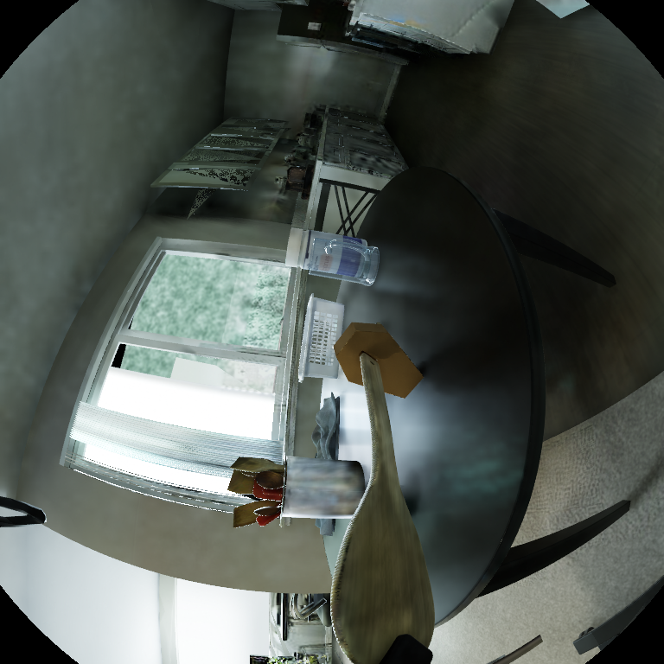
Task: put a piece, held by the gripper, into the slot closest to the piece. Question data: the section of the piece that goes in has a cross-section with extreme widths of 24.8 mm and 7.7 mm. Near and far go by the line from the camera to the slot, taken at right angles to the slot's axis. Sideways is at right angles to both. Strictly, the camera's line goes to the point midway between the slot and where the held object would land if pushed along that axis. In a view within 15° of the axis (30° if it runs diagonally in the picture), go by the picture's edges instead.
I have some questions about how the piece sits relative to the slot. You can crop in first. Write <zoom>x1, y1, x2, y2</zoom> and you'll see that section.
<zoom>330, 310, 430, 410</zoom>
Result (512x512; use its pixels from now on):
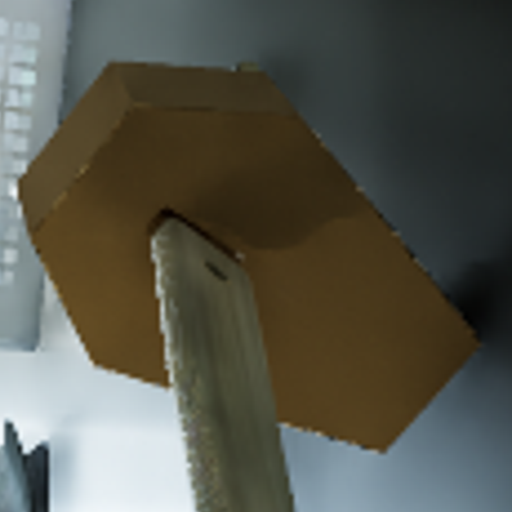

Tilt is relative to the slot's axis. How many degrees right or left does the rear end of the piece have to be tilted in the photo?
8° right.

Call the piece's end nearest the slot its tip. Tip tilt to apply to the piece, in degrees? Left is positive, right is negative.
+8°

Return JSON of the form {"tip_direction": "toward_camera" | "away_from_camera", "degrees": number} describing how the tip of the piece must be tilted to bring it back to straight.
{"tip_direction": "toward_camera", "degrees": 8}

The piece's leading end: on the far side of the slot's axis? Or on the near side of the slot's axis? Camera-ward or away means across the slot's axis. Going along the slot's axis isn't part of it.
near side

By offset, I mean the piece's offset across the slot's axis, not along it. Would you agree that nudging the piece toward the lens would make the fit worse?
Yes

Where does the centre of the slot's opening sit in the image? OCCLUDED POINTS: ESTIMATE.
[194, 245]

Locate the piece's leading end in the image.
[200, 253]

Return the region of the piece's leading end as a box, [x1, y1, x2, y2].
[158, 218, 242, 287]

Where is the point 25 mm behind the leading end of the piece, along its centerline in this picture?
[206, 300]

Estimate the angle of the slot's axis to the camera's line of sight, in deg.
30

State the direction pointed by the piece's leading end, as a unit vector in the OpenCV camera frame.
[0.07, -0.31, 0.95]

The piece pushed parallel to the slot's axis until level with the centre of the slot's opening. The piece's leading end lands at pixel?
[193, 238]
